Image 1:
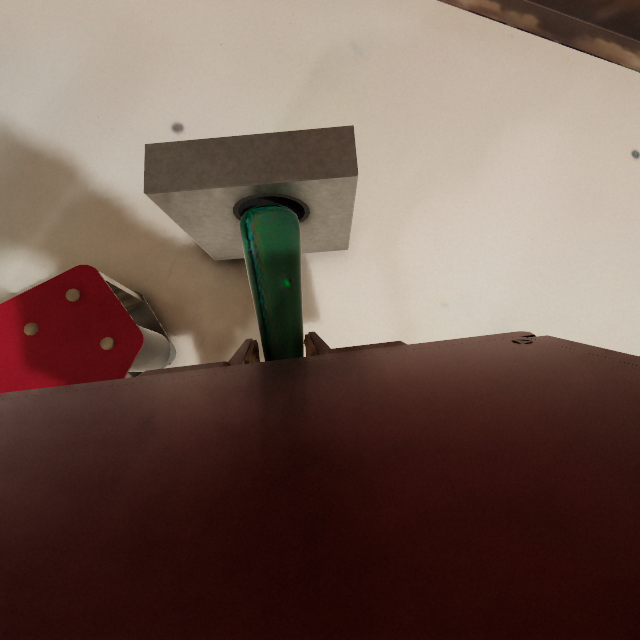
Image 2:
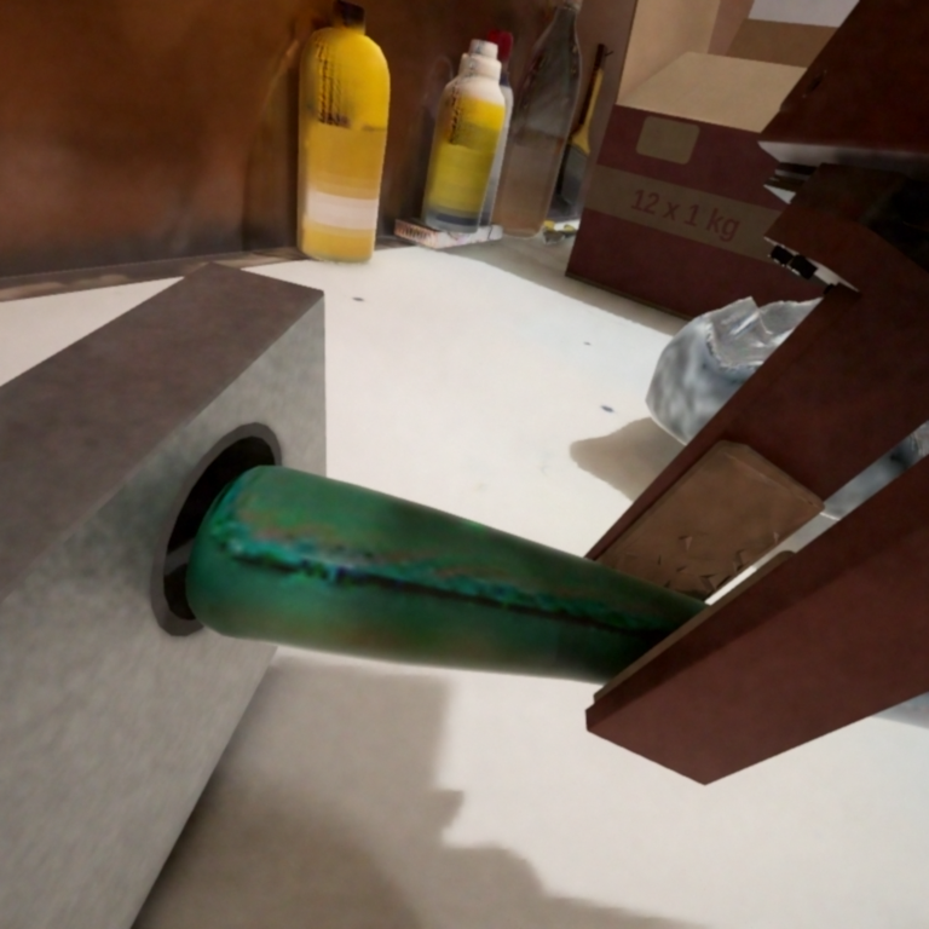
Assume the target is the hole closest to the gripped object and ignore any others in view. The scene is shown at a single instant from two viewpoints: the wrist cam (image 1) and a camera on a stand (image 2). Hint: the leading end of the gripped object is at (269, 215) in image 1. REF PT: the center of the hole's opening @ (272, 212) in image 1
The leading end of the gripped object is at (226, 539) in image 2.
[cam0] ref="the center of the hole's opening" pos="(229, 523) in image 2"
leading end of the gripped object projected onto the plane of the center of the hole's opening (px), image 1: (269, 214)

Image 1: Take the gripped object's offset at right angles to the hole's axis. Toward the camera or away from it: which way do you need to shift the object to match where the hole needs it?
Toward
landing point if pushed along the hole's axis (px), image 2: (224, 538)
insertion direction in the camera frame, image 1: [-0.07, -0.98, 0.16]
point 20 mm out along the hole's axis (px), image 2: (335, 552)

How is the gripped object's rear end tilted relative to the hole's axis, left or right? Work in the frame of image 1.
right

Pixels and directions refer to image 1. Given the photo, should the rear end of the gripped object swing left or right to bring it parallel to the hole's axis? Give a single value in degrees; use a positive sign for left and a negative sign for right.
3
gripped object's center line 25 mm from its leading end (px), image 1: (273, 259)
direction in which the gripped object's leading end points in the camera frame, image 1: [-0.13, -0.98, 0.16]
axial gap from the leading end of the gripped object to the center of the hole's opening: 0 mm
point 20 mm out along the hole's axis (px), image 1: (273, 247)

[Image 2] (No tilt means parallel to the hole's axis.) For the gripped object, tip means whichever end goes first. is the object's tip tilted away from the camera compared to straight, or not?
no

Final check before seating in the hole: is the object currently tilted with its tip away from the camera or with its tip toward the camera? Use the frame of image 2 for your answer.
It is tilted with its tip 2° toward the camera.
